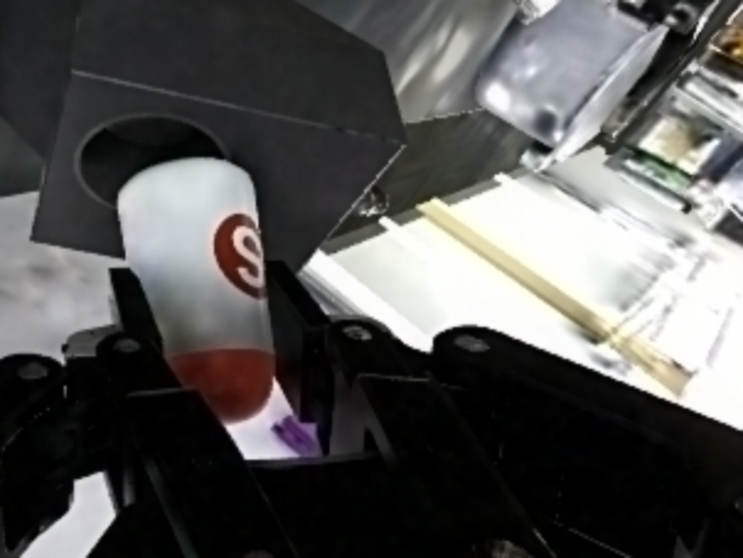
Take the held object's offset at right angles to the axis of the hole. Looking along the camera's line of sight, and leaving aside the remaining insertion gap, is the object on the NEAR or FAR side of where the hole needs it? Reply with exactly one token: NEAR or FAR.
NEAR
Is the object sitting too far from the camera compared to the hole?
No
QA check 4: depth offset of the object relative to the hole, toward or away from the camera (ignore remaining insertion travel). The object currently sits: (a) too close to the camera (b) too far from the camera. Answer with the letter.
a
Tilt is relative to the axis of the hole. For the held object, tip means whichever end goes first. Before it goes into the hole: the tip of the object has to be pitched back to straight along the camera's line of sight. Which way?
Away from the lens
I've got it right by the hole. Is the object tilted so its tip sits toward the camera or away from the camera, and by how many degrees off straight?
Tip toward the camera, 13°
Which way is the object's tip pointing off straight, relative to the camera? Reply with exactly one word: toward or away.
toward
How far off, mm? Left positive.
-8.4 mm
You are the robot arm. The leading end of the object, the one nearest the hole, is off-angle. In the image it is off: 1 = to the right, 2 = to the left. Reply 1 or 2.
2
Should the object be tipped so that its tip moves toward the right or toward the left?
Its tip should move toward the right.
